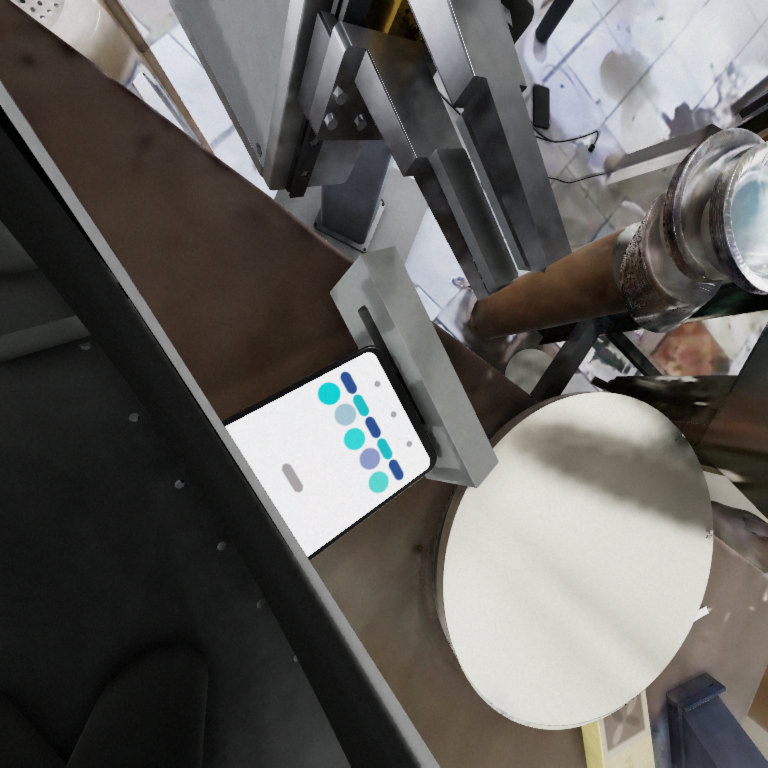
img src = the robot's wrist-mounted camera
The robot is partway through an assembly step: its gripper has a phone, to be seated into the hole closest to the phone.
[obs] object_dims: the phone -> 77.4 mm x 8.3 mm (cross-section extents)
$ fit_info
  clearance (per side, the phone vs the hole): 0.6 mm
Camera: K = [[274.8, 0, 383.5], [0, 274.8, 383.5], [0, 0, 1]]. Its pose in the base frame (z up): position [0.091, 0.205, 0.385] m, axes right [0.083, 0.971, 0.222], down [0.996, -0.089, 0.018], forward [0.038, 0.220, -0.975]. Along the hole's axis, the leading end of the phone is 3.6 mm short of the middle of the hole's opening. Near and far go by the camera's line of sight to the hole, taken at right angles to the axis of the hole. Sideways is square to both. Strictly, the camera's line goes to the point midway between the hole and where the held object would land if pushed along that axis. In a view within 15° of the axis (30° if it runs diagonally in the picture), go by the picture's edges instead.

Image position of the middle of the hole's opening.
(393, 370)
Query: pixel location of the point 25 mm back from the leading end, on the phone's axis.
(371, 426)
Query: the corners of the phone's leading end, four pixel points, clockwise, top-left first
(378, 348), (382, 346), (440, 456), (432, 453)
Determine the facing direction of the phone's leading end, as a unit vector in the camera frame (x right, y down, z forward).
[0.82, -0.48, 0.30]
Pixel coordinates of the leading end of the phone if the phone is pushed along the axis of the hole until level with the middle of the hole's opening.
(413, 399)
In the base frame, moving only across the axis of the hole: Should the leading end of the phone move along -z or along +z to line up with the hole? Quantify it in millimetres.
4 mm -z
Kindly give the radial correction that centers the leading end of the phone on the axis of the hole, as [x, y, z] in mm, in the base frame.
[-17.5, -9.3, -4.4]
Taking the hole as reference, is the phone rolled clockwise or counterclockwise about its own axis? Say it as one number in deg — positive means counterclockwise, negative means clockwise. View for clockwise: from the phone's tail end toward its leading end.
-1
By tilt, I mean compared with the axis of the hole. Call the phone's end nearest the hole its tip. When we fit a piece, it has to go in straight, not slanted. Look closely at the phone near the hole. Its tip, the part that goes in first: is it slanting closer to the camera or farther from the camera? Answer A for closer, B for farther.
A
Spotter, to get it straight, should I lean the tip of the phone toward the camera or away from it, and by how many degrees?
Away from the camera, 15°
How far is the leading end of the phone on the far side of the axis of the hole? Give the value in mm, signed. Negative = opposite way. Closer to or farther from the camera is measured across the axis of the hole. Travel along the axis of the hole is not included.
-1
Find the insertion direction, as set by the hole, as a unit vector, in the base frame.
[-0.36, 0.85, -0.38]
